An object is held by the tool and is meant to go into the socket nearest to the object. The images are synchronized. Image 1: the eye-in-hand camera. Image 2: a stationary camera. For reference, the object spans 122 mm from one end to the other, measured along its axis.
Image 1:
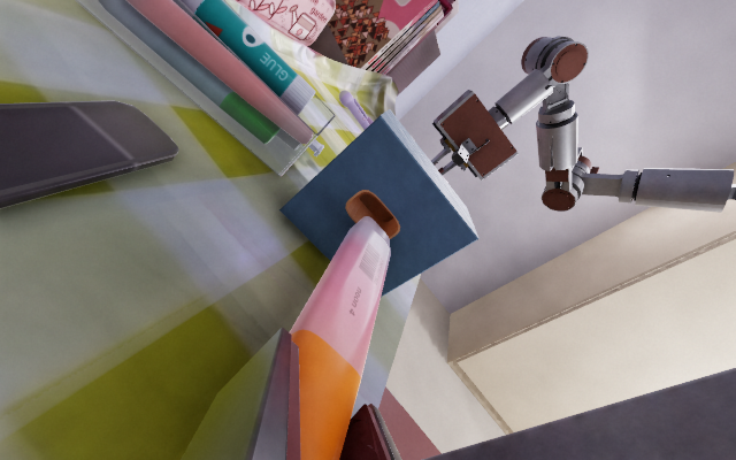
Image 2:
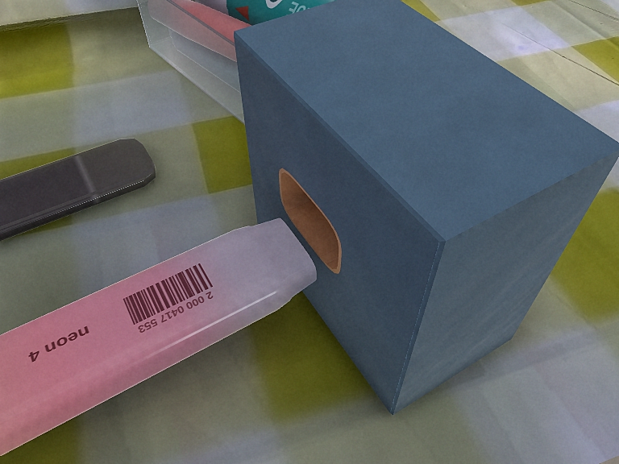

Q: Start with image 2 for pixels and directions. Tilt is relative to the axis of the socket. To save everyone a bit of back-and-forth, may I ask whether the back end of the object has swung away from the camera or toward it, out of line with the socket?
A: Away
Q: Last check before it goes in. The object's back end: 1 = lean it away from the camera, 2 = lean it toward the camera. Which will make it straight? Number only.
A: 2
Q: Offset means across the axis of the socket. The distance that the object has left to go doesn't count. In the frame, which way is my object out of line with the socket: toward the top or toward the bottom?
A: bottom
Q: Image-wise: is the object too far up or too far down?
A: Too far down
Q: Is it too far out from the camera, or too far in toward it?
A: Too far in toward the camera, 1.2 mm.
